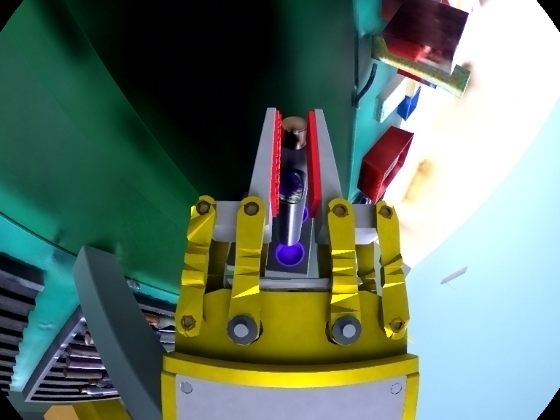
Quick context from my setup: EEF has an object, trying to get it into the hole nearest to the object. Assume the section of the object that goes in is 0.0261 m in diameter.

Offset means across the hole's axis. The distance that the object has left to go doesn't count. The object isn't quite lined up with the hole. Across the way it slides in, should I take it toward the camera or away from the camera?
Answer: toward

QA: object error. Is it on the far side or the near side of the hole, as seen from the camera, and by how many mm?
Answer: Far side, 7.0 mm

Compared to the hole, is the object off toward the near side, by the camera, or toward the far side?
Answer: Toward the far side, 7.0 mm.

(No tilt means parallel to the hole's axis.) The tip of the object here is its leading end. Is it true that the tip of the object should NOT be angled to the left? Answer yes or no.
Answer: yes

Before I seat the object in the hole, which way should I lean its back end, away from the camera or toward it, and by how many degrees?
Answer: Away from the camera, by 2 degrees.
